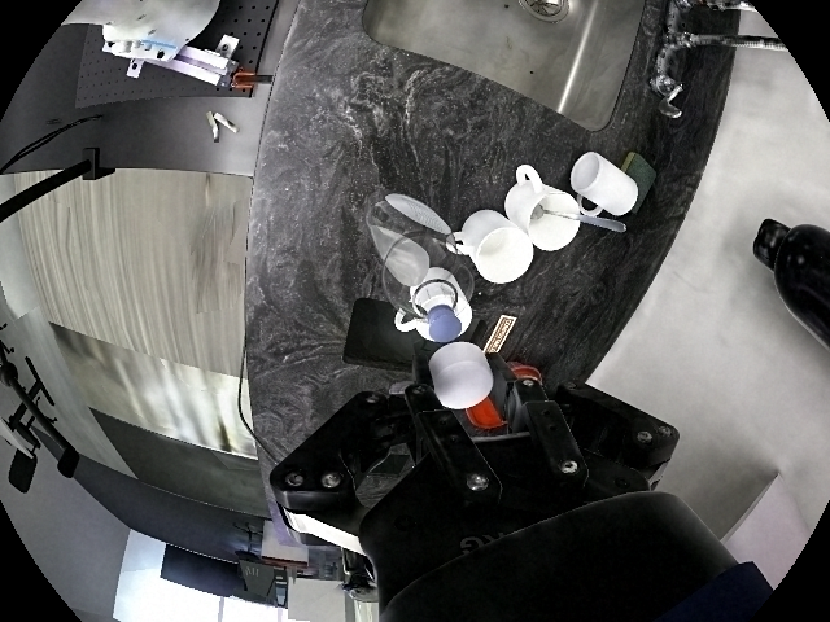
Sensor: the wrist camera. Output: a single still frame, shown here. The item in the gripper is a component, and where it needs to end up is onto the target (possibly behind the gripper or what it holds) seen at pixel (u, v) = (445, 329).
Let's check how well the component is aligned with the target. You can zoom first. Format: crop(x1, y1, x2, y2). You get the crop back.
crop(400, 260, 540, 400)
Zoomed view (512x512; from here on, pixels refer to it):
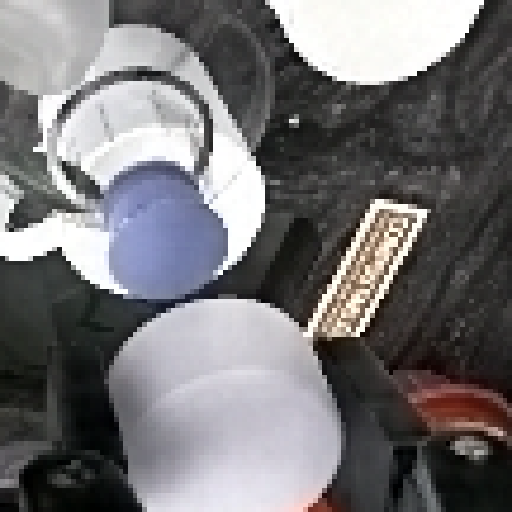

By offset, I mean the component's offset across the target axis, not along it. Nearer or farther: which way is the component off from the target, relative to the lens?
Farther

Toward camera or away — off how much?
4.0 mm away from the camera.

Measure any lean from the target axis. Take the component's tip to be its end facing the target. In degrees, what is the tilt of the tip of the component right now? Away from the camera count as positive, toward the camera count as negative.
+7°
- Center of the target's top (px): [169, 253]
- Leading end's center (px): [211, 387]
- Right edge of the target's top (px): [230, 233]
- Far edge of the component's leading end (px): [235, 462]
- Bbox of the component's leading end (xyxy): [103, 297, 316, 468]
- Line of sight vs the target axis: 39°
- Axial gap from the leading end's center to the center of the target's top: 0.0280 m
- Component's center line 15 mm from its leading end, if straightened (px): [234, 461]
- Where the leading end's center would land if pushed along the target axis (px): [173, 271]
